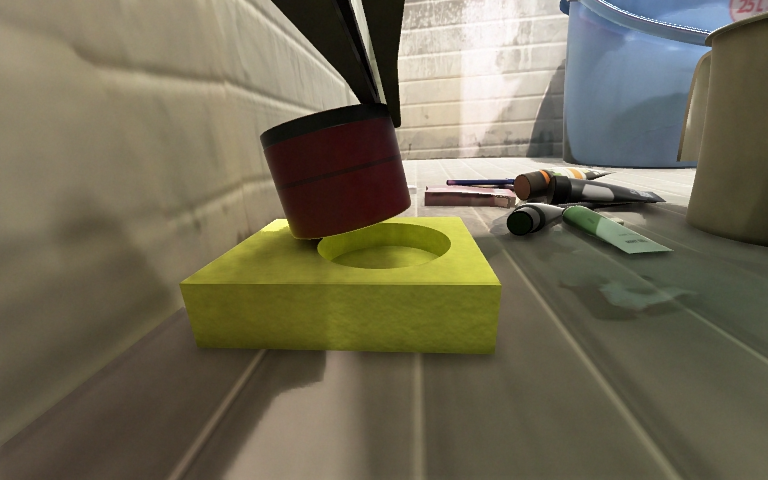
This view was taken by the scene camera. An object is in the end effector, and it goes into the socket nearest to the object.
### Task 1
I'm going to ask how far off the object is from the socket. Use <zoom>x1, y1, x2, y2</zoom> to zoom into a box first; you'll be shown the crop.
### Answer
<zoom>230, 60, 550, 380</zoom>
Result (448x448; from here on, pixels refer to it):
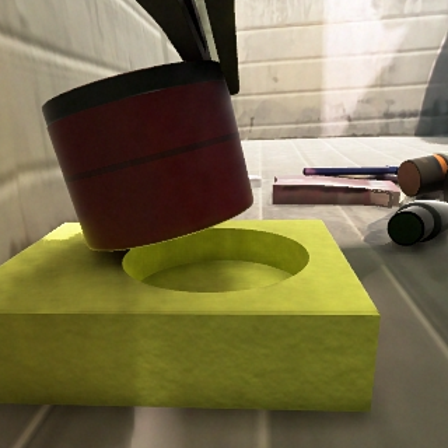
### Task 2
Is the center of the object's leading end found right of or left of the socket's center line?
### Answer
Left
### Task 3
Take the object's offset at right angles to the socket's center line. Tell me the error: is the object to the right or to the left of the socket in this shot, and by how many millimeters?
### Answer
To the left, 16 millimeters
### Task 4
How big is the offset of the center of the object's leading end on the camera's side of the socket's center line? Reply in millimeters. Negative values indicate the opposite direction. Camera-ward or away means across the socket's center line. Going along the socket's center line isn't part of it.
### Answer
-13
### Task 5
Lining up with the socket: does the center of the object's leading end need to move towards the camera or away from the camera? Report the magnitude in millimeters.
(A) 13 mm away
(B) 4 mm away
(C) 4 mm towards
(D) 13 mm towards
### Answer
D
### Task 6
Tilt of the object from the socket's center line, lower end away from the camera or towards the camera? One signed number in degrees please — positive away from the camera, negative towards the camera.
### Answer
-5
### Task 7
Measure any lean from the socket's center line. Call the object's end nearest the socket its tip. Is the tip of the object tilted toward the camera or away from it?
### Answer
toward
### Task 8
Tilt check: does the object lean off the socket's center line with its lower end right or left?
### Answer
Right
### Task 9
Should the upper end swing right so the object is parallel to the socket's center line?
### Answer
Yes
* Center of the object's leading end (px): [171, 222]
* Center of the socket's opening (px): [215, 253]
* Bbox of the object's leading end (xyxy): [88, 198, 254, 252]
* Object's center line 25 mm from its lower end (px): [153, 159]
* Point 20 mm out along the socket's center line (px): [213, 200]
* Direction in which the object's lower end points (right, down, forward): [0.24, 0.94, 0.26]
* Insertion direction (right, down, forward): [0.03, 0.94, 0.33]
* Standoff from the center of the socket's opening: 9 mm
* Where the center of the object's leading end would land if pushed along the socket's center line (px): [173, 245]
